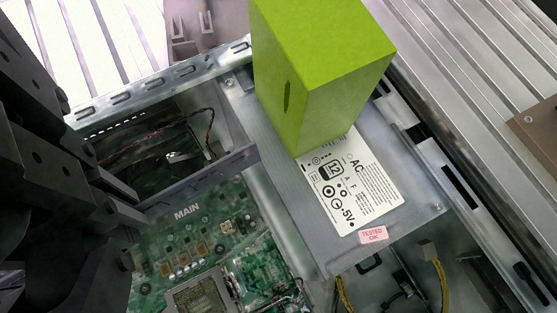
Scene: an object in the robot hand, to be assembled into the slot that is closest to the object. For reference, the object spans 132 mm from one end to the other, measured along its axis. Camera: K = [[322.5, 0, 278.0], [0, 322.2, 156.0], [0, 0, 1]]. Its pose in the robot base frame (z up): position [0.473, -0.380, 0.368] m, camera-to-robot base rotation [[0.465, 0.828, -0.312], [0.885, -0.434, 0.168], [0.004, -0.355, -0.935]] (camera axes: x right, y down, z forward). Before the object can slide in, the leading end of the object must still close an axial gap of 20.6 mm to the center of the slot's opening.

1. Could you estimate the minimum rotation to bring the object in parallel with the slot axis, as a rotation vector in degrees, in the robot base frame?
[-5, 0, -1]

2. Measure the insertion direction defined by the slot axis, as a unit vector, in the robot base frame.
[0.00, 1.00, 0.00]

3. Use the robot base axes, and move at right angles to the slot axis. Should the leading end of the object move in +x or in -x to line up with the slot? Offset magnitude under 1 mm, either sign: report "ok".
-x

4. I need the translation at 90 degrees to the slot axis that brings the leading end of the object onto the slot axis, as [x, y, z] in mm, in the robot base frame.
[-11.8, 0.0, 13.3]

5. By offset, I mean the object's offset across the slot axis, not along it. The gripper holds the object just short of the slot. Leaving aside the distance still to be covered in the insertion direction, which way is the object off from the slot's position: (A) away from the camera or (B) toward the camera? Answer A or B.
A

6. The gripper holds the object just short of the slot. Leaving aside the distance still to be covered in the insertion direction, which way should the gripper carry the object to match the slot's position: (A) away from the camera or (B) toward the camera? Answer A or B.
B

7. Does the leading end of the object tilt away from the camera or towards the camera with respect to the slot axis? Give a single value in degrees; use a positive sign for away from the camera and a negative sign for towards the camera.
-4

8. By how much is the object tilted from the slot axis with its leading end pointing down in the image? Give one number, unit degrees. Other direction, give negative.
-3

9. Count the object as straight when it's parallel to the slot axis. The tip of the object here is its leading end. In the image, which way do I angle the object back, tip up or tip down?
Tip down

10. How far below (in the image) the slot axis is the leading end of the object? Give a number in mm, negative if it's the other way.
+16.2

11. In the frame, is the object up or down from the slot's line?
It's down from the line in the frame.
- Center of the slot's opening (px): (286, 98)
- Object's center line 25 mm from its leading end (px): (209, 177)
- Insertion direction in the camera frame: [0.89, -0.43, 0.17]
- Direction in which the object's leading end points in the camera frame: [0.87, -0.48, 0.10]
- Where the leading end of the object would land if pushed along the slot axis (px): (297, 132)
